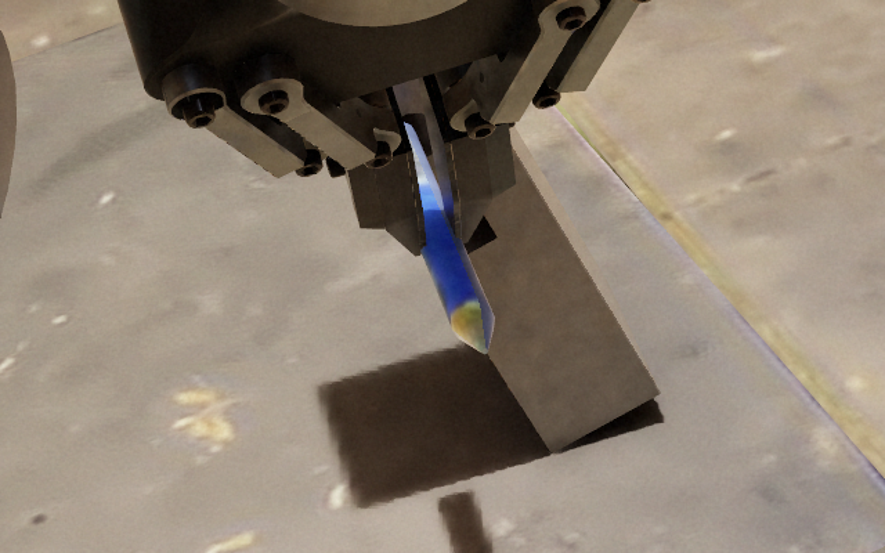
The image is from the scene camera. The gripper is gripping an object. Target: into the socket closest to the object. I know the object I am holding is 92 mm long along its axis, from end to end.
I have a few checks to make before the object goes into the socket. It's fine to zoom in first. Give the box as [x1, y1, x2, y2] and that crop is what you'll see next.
[270, 40, 440, 210]
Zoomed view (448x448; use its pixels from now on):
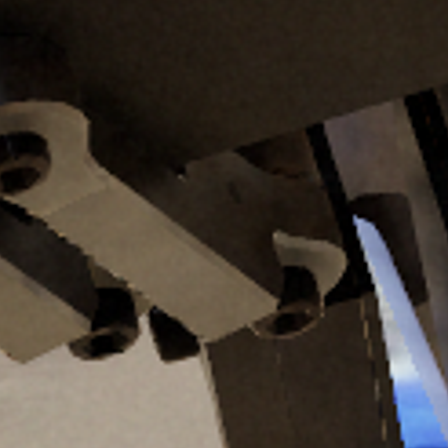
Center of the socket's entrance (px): x=376, y=257
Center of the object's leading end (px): x=335, y=261
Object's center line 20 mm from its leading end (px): x=381, y=372
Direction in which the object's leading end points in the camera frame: [-0.19, -0.47, 0.86]
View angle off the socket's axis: 32.7°
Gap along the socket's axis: 4 mm
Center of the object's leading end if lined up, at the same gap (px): x=386, y=282
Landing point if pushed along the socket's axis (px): x=325, y=237
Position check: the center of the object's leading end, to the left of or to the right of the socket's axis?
Left
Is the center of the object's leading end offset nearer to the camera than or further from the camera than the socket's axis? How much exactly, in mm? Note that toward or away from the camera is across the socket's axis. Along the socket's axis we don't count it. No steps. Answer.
4 mm nearer
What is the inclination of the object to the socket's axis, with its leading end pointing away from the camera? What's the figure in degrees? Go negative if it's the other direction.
4.8
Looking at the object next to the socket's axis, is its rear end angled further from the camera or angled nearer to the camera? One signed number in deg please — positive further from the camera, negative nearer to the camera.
-4.8
